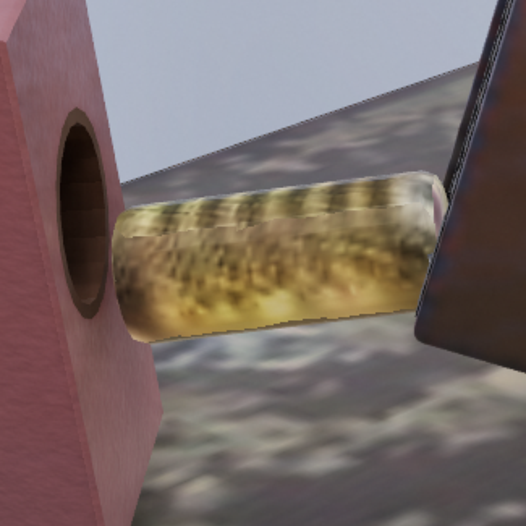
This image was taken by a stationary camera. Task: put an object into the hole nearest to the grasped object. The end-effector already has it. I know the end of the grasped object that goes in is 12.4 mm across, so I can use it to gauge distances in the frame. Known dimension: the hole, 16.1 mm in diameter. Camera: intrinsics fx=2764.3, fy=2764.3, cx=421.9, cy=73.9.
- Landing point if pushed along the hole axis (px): (94, 279)
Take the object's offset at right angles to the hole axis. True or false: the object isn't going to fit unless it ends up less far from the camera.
True
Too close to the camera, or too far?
Too far.
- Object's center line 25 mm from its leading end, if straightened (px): (400, 261)
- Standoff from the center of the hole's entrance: 0.3 cm
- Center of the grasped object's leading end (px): (123, 277)
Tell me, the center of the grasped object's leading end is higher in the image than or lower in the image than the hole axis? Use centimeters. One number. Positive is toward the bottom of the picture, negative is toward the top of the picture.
0.6
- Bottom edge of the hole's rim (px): (88, 305)
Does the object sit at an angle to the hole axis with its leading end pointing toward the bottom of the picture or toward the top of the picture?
Down
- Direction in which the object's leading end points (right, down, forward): [-0.98, 0.13, 0.12]
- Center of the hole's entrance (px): (83, 213)
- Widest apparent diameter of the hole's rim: 181 px
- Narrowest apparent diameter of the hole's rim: 45 px
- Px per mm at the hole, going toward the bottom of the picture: 11.3
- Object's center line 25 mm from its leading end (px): (398, 243)
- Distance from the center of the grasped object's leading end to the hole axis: 0.6 cm
